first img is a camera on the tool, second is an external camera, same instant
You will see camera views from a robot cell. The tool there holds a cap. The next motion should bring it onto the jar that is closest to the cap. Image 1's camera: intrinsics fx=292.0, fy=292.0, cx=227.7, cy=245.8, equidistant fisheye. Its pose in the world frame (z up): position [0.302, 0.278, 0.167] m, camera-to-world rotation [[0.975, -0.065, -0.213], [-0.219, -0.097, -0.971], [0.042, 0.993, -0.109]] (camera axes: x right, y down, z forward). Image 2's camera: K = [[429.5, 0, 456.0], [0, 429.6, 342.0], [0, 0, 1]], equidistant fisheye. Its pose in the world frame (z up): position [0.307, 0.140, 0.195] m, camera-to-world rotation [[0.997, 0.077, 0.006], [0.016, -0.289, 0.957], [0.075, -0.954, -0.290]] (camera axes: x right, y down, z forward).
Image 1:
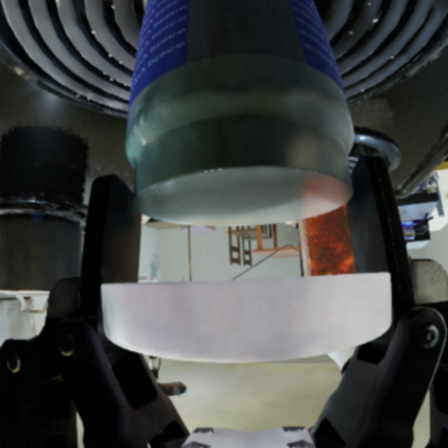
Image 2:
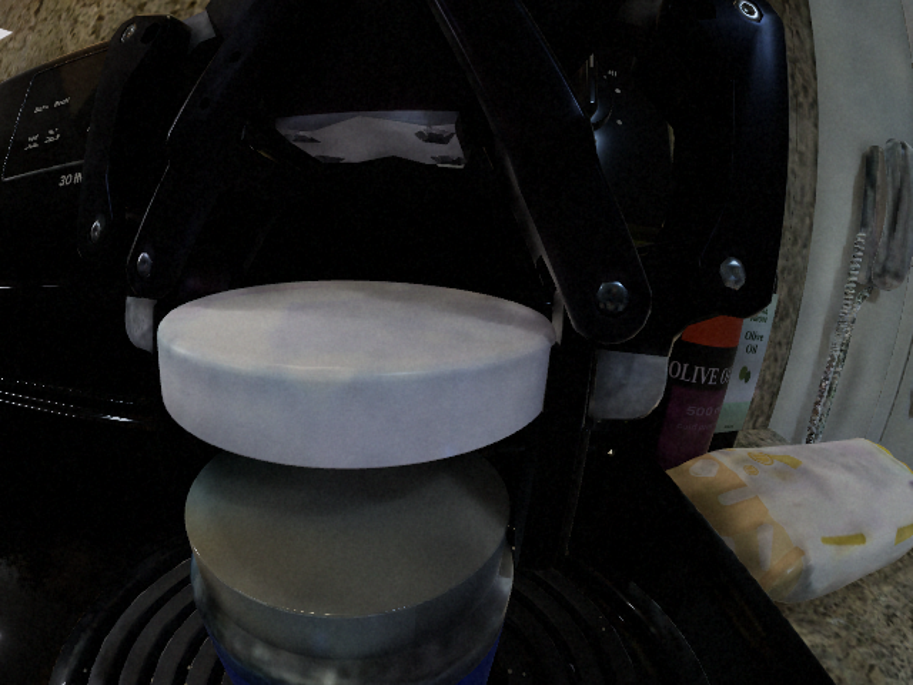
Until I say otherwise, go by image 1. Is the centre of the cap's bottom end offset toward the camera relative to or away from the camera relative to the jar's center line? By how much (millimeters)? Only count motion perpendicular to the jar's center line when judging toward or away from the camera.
7.4 mm toward
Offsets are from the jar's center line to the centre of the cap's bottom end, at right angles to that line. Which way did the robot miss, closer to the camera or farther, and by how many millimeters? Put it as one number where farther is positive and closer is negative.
-7.4 mm
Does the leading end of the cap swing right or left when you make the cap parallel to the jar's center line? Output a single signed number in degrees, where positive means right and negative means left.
-1
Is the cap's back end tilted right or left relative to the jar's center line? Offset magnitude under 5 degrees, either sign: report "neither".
neither
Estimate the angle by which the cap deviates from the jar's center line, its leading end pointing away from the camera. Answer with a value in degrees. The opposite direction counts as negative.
+1
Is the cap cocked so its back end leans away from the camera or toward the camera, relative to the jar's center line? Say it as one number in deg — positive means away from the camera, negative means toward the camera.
-1
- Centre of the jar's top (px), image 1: (243, 207)
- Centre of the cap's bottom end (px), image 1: (244, 280)
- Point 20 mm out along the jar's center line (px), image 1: (246, 281)
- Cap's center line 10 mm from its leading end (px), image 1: (245, 322)
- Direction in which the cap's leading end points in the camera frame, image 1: [-0.02, -0.99, 0.13]
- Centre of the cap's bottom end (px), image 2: (356, 370)
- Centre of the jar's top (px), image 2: (345, 485)
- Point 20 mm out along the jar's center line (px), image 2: (341, 383)
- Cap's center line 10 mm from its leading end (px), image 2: (356, 313)
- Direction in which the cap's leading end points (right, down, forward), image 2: [-0.06, 0.96, 0.26]
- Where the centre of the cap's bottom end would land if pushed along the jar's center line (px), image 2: (358, 464)
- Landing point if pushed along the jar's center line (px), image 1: (240, 200)
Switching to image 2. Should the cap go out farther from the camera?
No
